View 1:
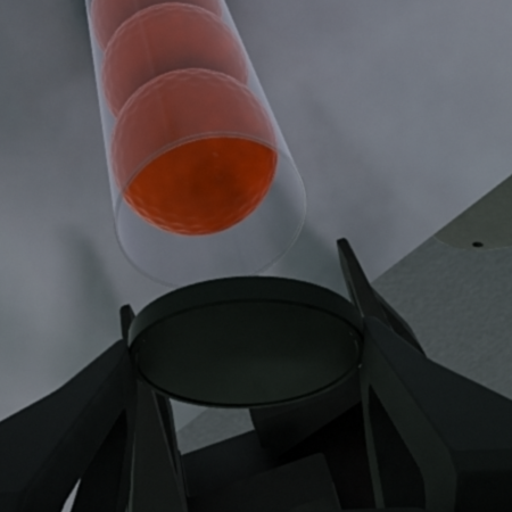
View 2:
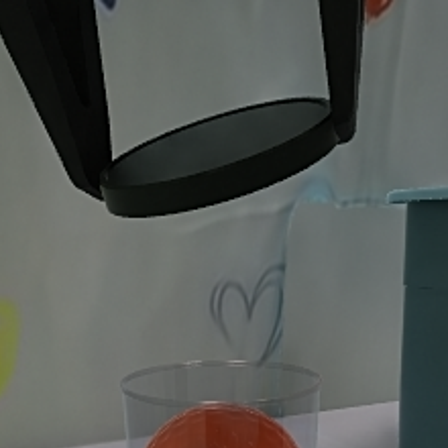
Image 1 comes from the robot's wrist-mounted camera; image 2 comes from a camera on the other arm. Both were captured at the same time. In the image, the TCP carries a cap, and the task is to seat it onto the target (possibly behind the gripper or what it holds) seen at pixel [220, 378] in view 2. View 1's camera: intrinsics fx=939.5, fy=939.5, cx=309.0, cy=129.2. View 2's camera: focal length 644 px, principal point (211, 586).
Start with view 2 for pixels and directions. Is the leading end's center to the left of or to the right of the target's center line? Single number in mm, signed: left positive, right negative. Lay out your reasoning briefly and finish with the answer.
Leading end at (218, 169), target at (220, 378)
Gap along the axis ≈ 40.3 mm
Pushed straight on, it lands at (221, 378)
Its miss has a component of 0.6 px right
Scale that way ≈ 4.37 px/mm
Offset = 0.6 / 4.37 = 0.1 mm
=> -0.1

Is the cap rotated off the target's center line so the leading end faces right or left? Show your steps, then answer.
Leading end at (218, 169)
10 mm back along its center line: (206, 108)
If it were straight, that would be at (218, 106)
The difference has a component of 12.0 px left
At about 5.29 px/mm, that's 12.0 / 5.29 = 2.3 mm
Its tail end leans asin(2.3 / 10) = 13° that way, so its leading end points right
=> Right

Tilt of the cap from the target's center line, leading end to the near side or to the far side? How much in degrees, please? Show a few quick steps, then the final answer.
If it were straight, the cap would be seen about 94° from end-on
It's seen about 78° from end-on
Its tail end leans 94 - 78 = 16° to the near side, so its leading end points to the far side
=> 16° to the far side
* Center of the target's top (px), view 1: (213, 217)
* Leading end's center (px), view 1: (247, 336)
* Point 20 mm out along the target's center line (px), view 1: (228, 271)
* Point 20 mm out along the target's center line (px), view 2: (219, 281)
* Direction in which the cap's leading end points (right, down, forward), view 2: [0.25, 0.68, 0.69]
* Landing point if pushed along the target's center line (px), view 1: (214, 217)

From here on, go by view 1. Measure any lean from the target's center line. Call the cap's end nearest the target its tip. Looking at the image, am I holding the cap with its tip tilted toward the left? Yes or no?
No

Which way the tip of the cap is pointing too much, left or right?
It points too much to the right.
